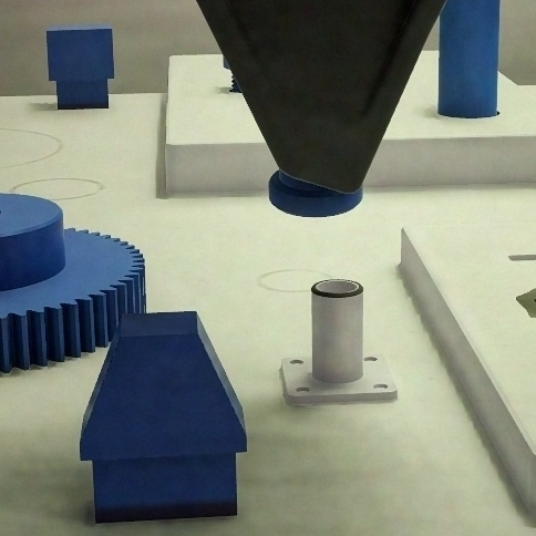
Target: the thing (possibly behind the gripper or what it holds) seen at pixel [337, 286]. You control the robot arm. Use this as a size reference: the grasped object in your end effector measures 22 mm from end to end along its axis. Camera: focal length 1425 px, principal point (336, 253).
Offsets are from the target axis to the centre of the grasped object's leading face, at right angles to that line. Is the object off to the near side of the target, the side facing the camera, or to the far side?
near
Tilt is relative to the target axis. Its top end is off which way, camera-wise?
Toward the camera.
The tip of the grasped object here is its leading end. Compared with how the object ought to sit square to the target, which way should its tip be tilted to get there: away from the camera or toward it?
Toward it
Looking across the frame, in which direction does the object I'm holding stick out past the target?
To the left.
